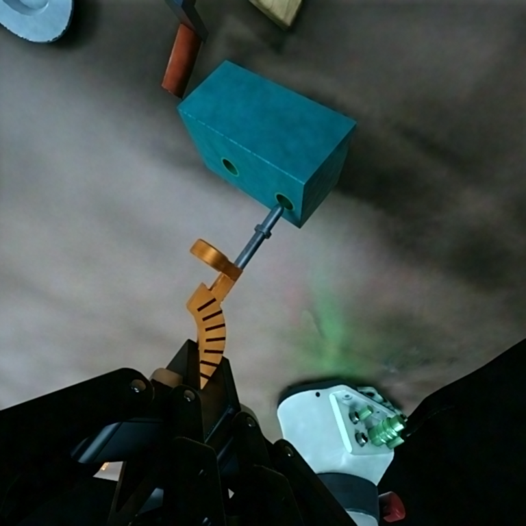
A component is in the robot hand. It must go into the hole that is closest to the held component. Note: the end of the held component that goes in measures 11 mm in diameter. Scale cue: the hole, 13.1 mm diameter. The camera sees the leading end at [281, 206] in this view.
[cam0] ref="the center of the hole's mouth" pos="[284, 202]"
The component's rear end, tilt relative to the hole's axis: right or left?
right

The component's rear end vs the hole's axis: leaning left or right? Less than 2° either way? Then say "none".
right
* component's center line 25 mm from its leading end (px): [258, 237]
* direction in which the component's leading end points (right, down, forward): [0.56, -0.81, 0.14]
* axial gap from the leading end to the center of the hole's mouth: 3.4 mm
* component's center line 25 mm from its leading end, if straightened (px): [255, 235]
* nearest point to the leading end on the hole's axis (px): [281, 206]
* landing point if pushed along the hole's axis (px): [284, 202]
